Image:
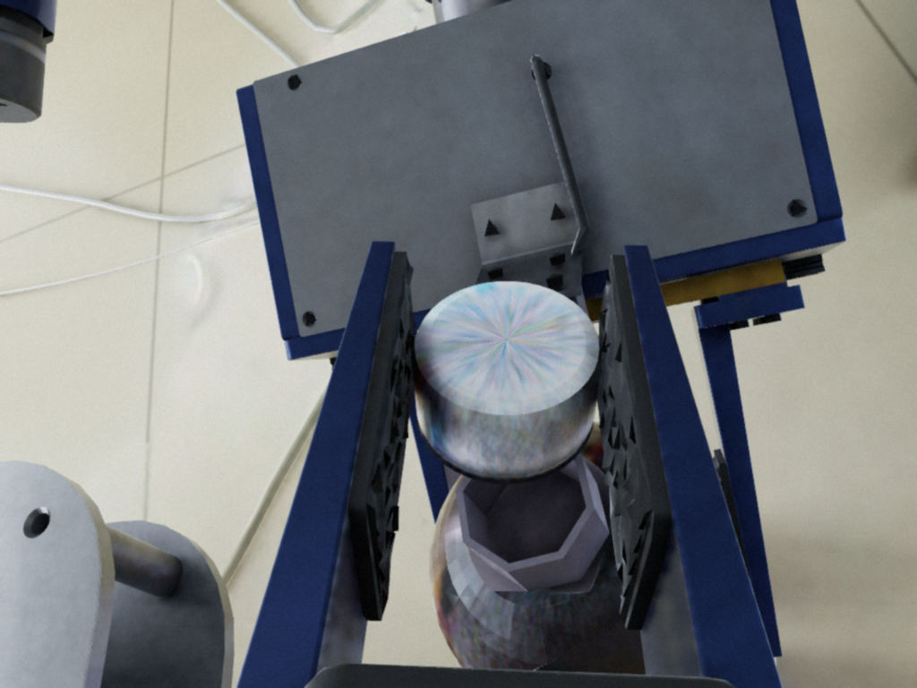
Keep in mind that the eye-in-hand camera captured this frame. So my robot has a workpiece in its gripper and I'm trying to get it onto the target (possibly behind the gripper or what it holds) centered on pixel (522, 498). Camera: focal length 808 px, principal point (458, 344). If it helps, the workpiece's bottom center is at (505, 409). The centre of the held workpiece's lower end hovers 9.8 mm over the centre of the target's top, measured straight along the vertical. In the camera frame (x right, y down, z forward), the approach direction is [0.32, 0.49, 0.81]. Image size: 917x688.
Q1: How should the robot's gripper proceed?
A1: Swing the workpiece's tail end 16° to the left and 12° toward the bottom of the picture, pivoting on its bottom. Shift the workpiece 13 mm toward the bottom of the picture. Then slide it straight on.
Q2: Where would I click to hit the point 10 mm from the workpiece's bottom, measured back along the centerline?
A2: (505, 373)
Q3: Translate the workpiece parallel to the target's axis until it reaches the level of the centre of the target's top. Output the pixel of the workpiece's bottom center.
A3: (519, 431)
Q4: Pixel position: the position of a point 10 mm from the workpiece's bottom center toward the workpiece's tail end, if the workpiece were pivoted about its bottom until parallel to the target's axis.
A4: (489, 384)
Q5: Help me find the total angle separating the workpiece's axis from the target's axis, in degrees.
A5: 20
